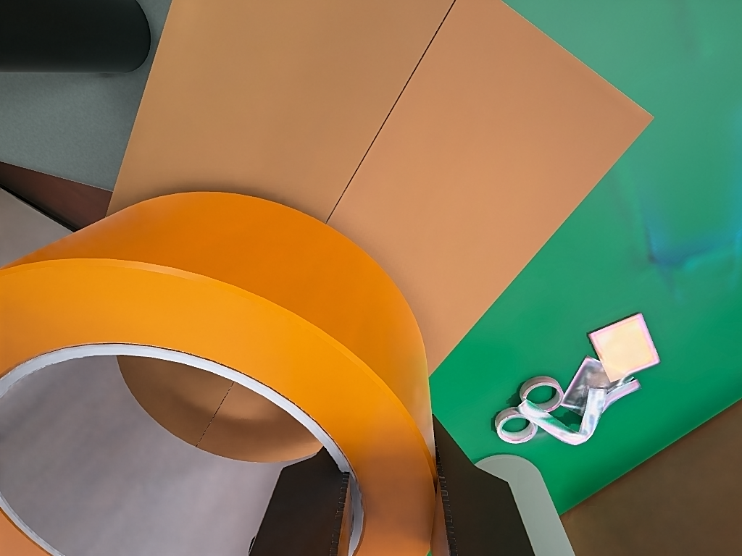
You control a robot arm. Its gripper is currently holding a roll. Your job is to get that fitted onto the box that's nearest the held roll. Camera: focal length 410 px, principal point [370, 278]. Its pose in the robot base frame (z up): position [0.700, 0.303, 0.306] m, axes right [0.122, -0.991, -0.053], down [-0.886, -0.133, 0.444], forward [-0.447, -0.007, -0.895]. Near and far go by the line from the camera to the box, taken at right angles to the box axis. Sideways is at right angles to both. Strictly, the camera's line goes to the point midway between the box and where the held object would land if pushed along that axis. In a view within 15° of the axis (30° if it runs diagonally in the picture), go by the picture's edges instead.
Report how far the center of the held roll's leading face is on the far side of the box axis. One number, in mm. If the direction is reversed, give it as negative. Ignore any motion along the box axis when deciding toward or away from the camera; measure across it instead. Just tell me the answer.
+7.3
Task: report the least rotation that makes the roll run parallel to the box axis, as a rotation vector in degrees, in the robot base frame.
[1, 0, 0]
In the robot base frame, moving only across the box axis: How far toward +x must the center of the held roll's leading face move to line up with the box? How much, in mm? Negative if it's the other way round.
+6.6
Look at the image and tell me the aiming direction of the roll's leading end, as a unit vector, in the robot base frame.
[-0.01, -0.01, -1.00]
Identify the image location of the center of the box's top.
[273, 313]
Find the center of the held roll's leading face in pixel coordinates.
[241, 373]
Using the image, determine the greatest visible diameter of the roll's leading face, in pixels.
382 px
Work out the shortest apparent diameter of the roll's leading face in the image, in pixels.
290 px
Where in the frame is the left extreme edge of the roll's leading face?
[57, 290]
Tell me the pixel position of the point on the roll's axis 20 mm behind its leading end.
[214, 423]
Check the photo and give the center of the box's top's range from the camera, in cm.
14.7 cm
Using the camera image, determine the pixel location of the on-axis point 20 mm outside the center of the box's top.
[255, 348]
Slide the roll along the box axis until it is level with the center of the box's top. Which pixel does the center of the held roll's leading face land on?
[264, 328]
